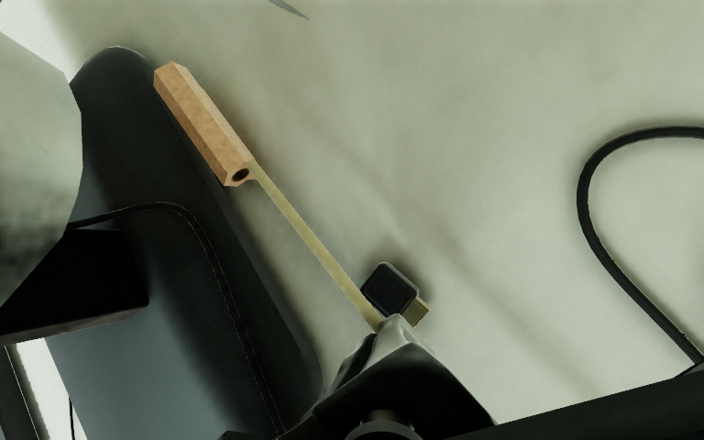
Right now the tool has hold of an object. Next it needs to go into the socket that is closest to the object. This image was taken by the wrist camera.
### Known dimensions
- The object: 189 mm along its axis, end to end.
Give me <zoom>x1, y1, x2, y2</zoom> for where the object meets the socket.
<zoom>200, 130, 310, 240</zoom>
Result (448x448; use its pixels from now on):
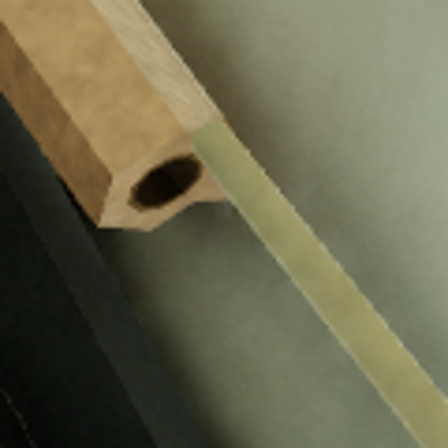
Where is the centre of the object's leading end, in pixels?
[207, 135]
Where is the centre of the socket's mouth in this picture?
[166, 182]
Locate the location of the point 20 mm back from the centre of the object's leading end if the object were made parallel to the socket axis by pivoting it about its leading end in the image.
[316, 283]
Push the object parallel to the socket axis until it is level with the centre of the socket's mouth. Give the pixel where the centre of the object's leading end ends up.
[203, 130]
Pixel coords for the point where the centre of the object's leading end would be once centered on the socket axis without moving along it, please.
[170, 187]
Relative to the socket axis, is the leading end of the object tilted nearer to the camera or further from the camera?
Further
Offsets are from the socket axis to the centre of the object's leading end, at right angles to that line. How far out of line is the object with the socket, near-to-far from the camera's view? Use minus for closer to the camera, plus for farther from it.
-5 mm
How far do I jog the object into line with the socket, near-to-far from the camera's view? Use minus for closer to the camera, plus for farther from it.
+5 mm
